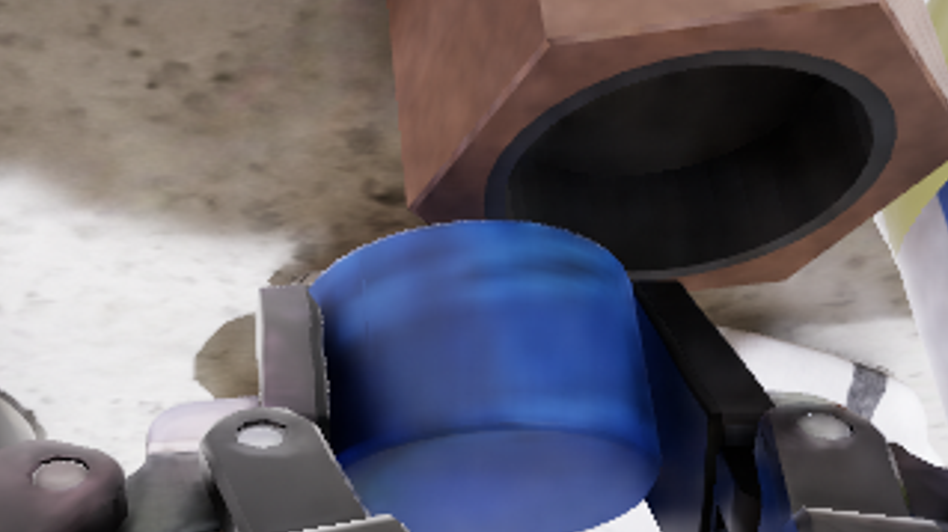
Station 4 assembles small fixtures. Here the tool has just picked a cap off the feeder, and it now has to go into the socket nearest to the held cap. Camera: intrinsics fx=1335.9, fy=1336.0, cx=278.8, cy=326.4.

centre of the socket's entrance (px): [683, 180]
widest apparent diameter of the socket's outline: 376 px
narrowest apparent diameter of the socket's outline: 193 px
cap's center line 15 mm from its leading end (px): [473, 410]
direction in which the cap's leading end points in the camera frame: [-0.02, -0.88, 0.47]
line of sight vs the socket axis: 58°
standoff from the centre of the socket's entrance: 7 mm

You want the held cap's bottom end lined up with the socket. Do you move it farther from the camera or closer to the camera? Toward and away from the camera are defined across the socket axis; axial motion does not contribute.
closer

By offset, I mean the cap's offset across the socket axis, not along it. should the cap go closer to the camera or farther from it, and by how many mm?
closer to the camera, 8 mm

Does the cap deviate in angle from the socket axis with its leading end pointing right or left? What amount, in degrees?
1° right

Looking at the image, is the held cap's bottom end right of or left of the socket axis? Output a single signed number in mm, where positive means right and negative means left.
-29

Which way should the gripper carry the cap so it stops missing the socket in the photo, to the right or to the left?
It should carry it to the right.
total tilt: 1°
